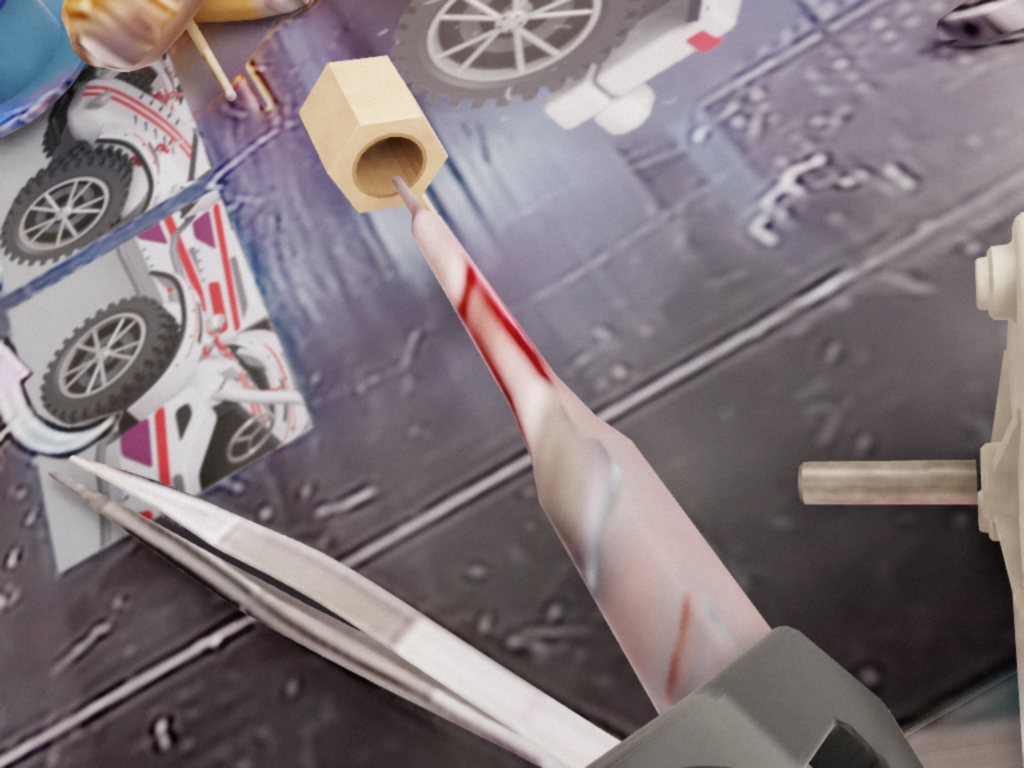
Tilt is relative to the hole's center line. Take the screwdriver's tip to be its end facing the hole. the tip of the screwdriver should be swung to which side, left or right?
right
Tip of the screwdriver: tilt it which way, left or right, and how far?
4° to the right
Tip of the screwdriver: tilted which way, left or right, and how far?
4° to the left
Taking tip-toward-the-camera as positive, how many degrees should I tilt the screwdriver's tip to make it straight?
-3 degrees
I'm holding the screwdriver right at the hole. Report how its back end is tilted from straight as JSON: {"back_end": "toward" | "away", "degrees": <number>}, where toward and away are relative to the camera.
{"back_end": "away", "degrees": 3}
